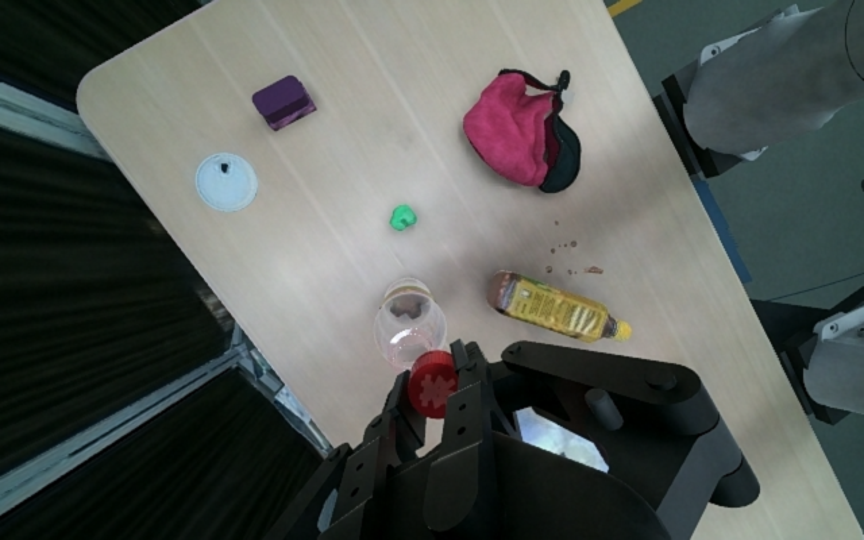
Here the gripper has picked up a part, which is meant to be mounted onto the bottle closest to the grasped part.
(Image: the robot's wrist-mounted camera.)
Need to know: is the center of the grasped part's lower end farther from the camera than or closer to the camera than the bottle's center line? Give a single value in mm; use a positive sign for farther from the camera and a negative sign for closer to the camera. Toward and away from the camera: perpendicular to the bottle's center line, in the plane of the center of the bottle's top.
4.4

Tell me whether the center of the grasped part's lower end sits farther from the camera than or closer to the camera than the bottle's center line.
farther

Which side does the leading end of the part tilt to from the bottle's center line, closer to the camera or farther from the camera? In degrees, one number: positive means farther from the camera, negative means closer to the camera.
1
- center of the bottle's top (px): [413, 362]
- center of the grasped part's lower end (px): [437, 376]
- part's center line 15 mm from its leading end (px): [437, 391]
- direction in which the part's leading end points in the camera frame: [0.02, -0.07, 1.00]
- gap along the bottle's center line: 14.0 mm
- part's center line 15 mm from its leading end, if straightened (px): [441, 391]
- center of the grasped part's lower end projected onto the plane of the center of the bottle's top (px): [434, 365]
